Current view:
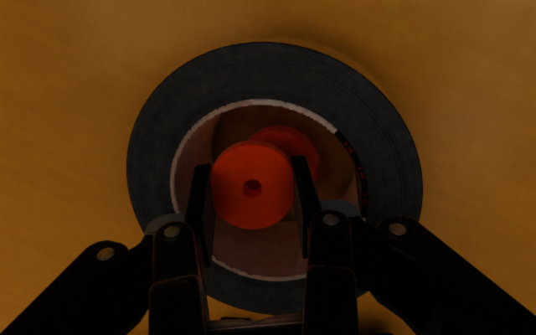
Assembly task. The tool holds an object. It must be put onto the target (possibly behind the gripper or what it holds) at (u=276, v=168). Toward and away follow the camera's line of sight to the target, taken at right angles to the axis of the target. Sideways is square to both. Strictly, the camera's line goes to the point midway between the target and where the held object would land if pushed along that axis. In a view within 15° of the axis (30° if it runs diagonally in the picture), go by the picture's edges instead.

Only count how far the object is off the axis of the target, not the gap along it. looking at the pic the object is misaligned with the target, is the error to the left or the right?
to the left
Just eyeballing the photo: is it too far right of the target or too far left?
It's too far left.
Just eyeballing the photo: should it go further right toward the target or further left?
It should go further right.
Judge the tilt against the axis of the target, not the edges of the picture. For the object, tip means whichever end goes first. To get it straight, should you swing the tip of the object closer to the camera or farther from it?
closer
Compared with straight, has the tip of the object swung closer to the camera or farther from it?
farther
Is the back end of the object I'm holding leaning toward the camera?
Yes.
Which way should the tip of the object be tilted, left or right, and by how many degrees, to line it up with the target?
Right, 8.3 degrees
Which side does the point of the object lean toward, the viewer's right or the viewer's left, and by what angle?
The viewer's left, 8.3°
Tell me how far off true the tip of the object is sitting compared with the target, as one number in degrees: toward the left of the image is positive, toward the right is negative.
8.3°
